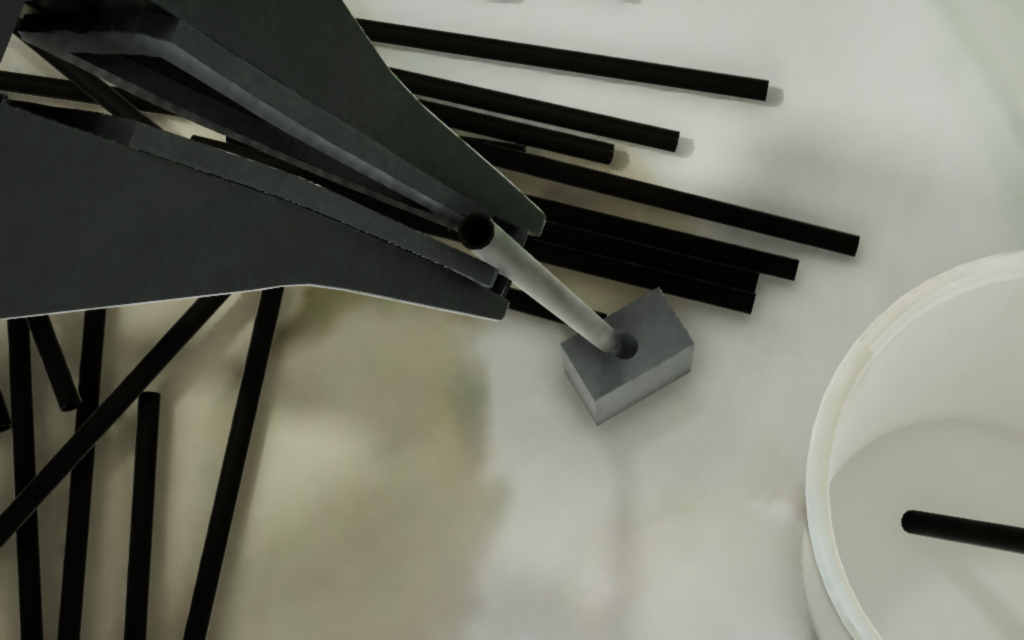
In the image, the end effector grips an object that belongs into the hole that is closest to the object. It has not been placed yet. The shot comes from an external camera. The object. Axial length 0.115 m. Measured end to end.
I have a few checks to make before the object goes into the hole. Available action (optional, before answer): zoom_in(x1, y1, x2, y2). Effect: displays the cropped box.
zoom_in(550, 270, 660, 380)
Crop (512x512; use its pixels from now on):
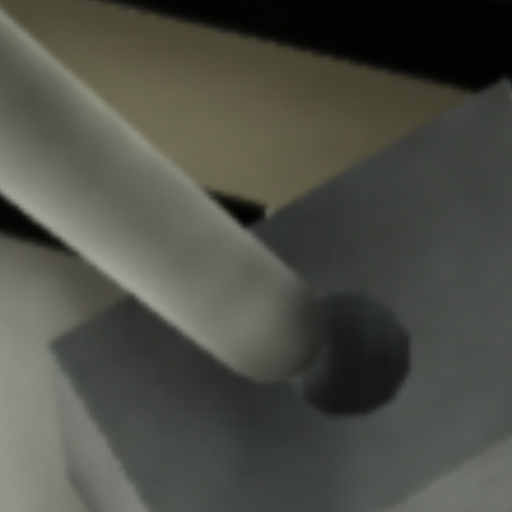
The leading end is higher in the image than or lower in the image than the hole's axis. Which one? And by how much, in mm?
higher, 1 mm
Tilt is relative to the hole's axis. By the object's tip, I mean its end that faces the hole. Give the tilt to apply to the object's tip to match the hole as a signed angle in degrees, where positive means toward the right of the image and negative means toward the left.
-7°
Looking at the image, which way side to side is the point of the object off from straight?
Right
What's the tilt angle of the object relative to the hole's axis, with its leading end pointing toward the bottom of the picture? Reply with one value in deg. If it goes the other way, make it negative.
-8
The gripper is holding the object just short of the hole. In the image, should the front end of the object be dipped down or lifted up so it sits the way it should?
down
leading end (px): (271, 328)
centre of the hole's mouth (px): (346, 355)
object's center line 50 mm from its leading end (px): (68, 160)
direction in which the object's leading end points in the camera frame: [0.18, 0.12, 0.98]
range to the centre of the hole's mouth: 31.3 cm
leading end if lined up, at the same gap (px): (346, 340)
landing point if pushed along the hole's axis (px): (271, 342)
